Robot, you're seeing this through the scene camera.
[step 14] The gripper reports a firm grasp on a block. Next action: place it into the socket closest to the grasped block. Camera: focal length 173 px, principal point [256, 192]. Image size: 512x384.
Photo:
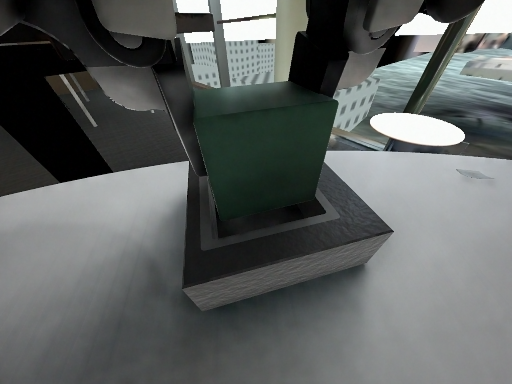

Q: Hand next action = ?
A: Move the block 2.9 mm towards the camera. Then guide it straight in.
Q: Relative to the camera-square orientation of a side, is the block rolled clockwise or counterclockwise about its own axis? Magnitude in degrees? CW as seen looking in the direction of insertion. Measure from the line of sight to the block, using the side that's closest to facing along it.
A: Counterclockwise, 15°
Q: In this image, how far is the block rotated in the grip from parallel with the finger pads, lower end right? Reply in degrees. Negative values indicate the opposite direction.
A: 0
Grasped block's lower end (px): [258, 186]
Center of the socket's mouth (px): [259, 192]
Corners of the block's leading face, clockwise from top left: [212, 174], [284, 160], [314, 200], [220, 223]
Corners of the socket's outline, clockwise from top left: [207, 175], [289, 161], [327, 213], [212, 240]
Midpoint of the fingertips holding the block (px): [250, 153]
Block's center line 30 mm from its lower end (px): [255, 114]
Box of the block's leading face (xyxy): [212, 160, 314, 223]
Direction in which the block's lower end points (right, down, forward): [0.04, 0.75, 0.67]
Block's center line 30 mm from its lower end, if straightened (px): [256, 115]
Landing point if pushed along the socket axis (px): [258, 187]
